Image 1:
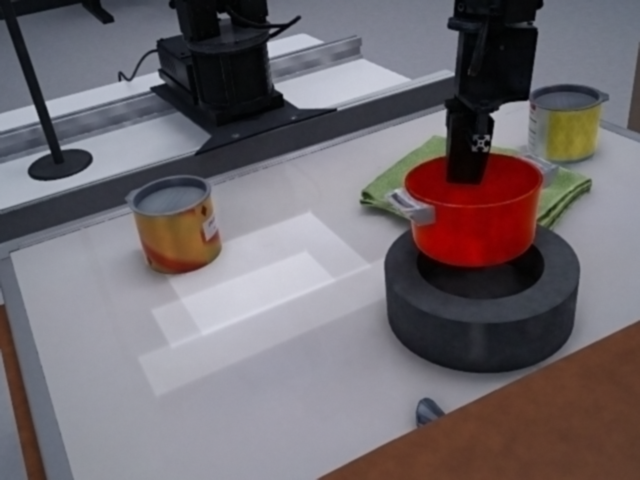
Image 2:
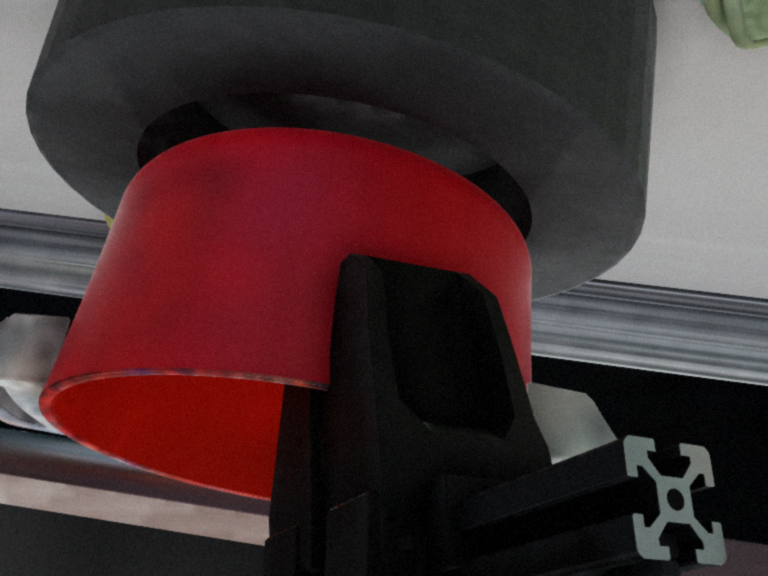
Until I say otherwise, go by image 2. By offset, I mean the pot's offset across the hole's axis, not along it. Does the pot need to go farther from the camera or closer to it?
Farther from the camera, by 10.4 mm.
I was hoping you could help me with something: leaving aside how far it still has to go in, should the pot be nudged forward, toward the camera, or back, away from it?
back
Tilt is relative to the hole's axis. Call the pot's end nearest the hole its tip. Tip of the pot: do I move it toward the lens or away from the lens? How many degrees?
Toward the lens, 4°
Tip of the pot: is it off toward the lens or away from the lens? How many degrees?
Away from the lens, 4°
